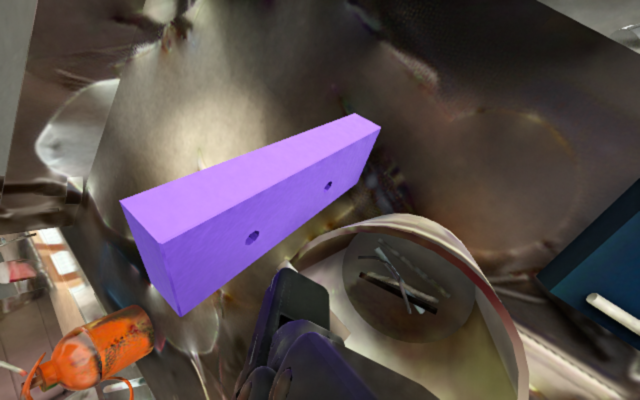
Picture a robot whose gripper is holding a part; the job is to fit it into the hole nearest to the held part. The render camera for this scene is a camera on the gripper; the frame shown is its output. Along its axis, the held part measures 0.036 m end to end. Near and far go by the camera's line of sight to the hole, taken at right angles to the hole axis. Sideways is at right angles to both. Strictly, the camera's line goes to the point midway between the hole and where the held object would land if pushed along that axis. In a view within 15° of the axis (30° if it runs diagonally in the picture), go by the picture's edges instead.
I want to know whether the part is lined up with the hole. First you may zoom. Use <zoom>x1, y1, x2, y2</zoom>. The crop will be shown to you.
<zoom>220, 200, 320, 300</zoom>
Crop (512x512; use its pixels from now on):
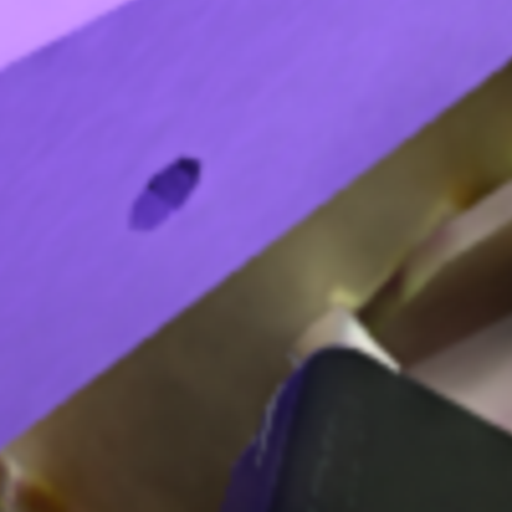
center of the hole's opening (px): (165, 194)
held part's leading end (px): (316, 331)
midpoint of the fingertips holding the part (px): (403, 457)
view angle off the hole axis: 64°
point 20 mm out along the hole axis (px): (342, 349)
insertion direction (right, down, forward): [-0.77, -0.55, 0.33]
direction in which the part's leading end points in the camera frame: [-0.69, -0.67, 0.29]
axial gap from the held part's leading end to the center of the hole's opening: 17 mm
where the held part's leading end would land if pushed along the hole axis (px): (170, 203)
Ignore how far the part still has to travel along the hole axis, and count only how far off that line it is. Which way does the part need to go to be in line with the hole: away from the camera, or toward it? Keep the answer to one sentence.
It needs to go toward the camera.
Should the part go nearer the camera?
Yes
